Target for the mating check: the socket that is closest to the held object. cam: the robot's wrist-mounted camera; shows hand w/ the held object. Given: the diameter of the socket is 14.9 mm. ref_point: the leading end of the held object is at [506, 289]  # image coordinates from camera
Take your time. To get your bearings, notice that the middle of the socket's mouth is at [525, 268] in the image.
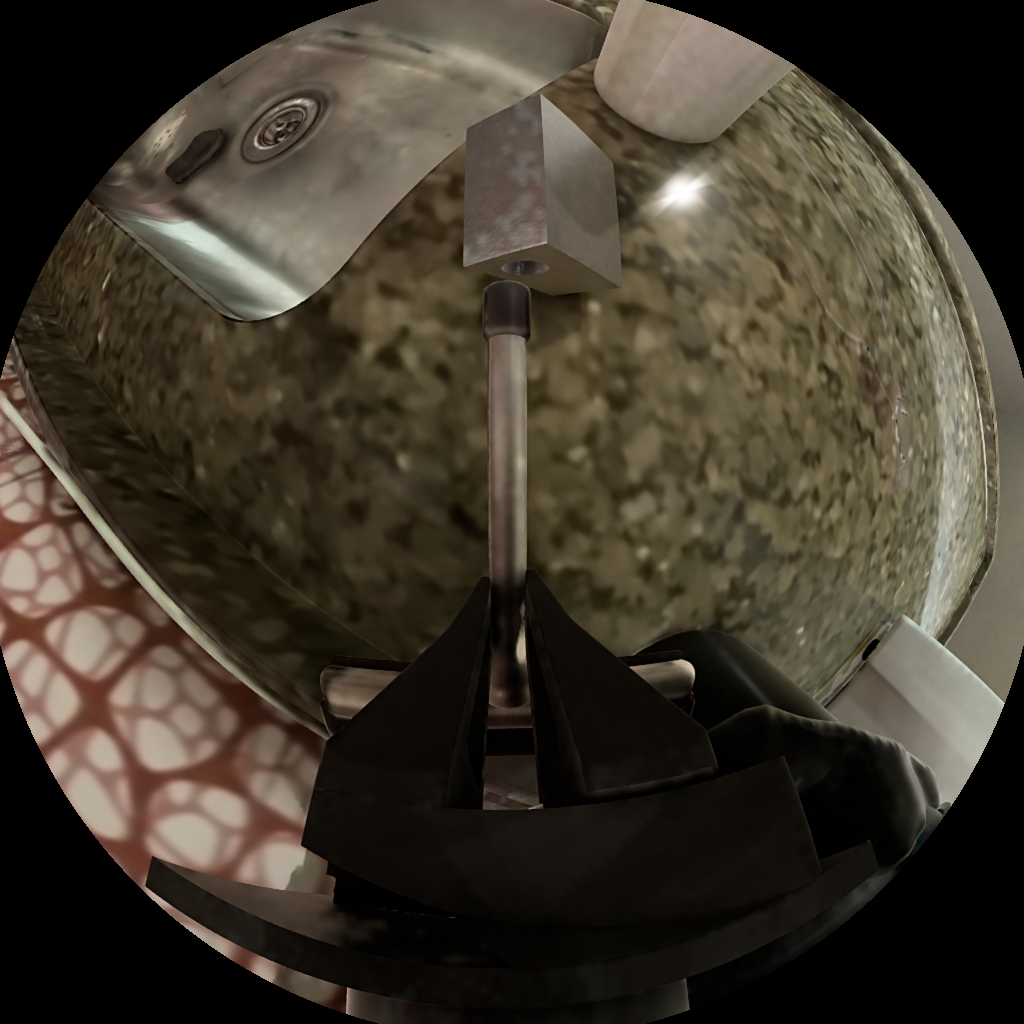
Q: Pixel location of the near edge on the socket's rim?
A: [525, 260]

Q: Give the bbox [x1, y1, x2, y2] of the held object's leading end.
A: [483, 278, 530, 299]

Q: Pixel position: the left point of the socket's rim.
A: [501, 268]

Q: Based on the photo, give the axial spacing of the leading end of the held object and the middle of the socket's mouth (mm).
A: 9.0 mm

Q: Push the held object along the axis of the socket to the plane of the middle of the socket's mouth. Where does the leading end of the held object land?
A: [506, 262]

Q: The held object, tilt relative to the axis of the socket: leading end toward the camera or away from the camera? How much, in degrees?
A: away, 12°

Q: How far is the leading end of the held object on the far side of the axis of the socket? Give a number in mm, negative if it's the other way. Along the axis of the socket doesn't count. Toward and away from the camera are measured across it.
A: -5.6

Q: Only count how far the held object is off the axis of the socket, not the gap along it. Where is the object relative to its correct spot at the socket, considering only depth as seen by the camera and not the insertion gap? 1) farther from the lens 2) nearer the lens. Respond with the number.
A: 2
